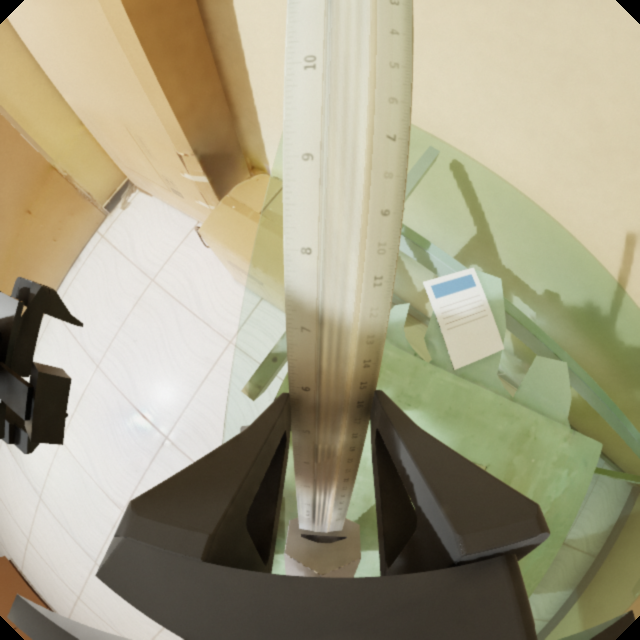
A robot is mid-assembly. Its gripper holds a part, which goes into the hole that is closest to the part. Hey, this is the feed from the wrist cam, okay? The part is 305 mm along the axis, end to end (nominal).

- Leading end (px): (320, 530)
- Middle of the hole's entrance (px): (323, 539)
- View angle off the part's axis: 19 degrees
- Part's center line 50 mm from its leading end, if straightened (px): (325, 491)
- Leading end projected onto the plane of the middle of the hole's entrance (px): (319, 539)

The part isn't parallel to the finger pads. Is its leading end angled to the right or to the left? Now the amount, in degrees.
Left, 1 degree

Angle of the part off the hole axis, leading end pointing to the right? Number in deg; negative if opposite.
0

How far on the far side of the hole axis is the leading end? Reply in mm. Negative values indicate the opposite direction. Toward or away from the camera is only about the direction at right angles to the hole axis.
-0.5

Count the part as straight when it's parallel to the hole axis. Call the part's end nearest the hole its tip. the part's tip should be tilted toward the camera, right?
yes

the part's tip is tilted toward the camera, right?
no
